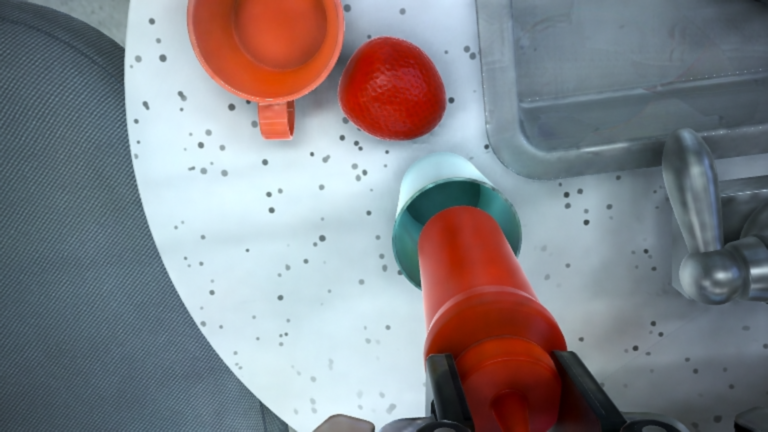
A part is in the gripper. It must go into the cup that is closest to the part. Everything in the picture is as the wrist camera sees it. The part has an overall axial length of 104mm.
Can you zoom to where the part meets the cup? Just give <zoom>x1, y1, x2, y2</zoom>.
<zoom>330, 62, 700, 432</zoom>
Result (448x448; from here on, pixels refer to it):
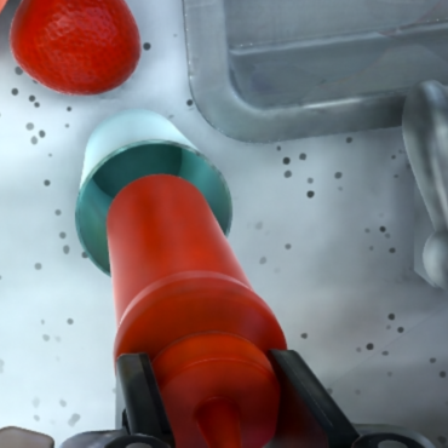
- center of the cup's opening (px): [153, 216]
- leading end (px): [157, 220]
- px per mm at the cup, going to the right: 3.3
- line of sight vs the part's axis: 26 degrees
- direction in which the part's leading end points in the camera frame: [-0.02, -0.39, 0.92]
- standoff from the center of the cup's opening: 0.36 cm
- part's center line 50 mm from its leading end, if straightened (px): [181, 292]
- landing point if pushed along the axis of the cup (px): [156, 216]

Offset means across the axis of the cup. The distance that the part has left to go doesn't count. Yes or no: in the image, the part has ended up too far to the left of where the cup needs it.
No

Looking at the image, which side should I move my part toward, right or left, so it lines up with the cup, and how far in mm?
Left, 0.7 mm

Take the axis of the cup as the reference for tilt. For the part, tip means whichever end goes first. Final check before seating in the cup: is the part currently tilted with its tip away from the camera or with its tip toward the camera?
It is tilted with its tip 5° toward the camera.

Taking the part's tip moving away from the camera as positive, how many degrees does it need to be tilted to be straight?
5°
